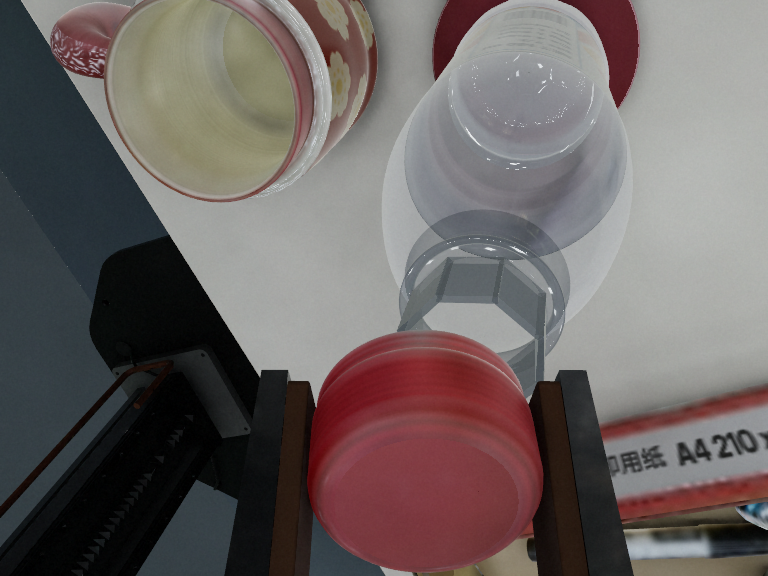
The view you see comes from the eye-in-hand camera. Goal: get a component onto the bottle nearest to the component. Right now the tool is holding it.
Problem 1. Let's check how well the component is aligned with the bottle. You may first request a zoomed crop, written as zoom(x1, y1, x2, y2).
zoom(210, 160, 620, 570)
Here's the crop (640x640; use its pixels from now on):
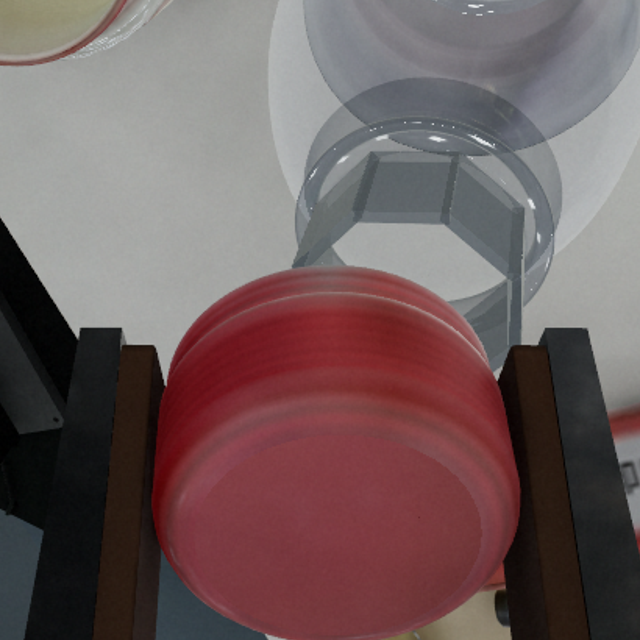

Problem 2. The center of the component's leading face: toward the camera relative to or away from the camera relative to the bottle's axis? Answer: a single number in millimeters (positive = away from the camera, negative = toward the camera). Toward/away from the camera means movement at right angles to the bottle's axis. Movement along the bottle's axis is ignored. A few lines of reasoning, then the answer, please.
Leading end at (328, 395), bottle at (405, 309)
Gap along the axis ≈ 17.6 mm
Pushed straight on, it lands at (357, 294)
Its miss has a component of 3.3 px toward the camera
Scale that way ≈ 7.22 px/mm
Offset = 3.3 / 7.22 = 0.5 mm
=> -0.5

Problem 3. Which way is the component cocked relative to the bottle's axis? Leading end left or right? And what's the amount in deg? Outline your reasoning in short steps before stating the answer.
Leading end at (328, 395)
10 mm back along its center line: (332, 470)
If it were straight, that would be at (307, 467)
The difference has a component of 24.4 px right
At about 11.14 px/mm, that's 24.4 / 11.14 = 2.2 mm
Its rear end leans asin(2.2 / 10) = 13° that way, so its leading end points left
=> Left, 13°

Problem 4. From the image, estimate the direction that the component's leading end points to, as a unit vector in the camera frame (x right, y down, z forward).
[0.01, -0.51, 0.86]

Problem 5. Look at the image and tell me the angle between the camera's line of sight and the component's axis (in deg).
41°
